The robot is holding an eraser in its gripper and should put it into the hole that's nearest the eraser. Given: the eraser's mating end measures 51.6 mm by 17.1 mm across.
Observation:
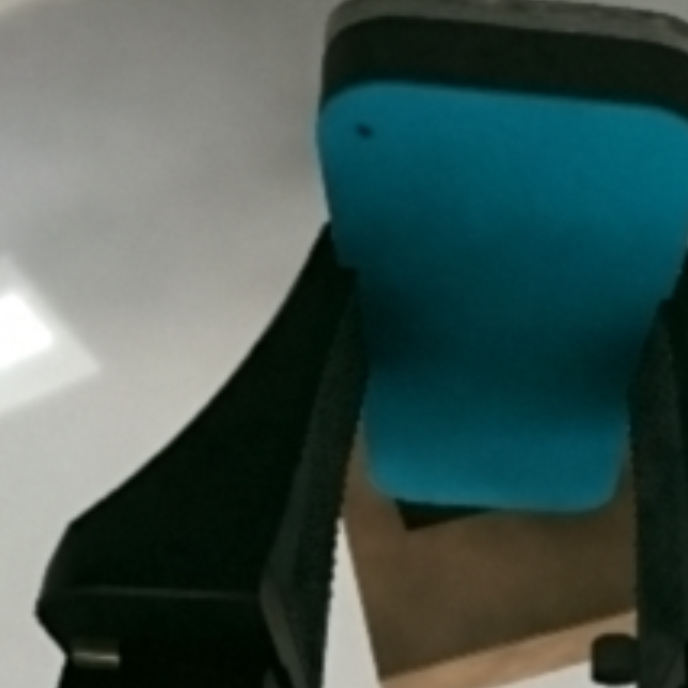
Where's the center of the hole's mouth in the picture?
(504, 465)
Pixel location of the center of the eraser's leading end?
(493, 472)
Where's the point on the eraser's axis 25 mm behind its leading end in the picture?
(498, 411)
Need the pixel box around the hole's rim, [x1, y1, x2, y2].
[379, 404, 621, 527]
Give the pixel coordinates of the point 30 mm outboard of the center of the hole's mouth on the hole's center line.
(506, 402)
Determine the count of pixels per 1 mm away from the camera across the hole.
3.8
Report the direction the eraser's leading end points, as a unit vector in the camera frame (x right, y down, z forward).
[-0.10, 0.48, 0.87]
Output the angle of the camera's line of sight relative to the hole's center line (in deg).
26
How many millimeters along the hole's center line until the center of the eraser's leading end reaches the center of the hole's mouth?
20.9 mm
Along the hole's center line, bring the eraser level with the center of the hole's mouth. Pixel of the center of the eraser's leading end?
(493, 512)
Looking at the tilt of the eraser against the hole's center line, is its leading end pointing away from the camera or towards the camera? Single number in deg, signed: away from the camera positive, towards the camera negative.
-2
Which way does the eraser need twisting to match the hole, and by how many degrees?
Counterclockwise, 18°
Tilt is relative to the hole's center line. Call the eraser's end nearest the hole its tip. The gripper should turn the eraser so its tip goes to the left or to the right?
So the tip goes to the right.
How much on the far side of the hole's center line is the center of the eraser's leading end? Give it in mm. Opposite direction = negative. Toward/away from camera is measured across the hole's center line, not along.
-12.0
